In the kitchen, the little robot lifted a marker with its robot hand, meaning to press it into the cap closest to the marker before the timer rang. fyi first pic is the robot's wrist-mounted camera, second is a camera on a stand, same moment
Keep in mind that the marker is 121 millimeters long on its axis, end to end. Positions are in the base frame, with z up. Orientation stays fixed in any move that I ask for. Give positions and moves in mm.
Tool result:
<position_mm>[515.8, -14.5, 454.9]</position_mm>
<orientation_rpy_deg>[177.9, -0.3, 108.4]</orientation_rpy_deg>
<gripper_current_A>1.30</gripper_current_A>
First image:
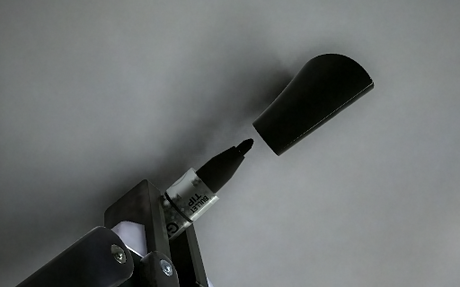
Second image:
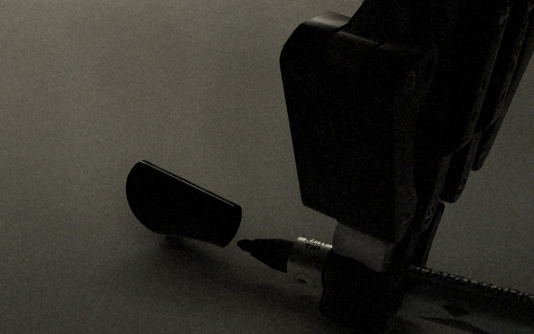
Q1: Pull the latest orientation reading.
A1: [177.9, -0.3, 108.4]
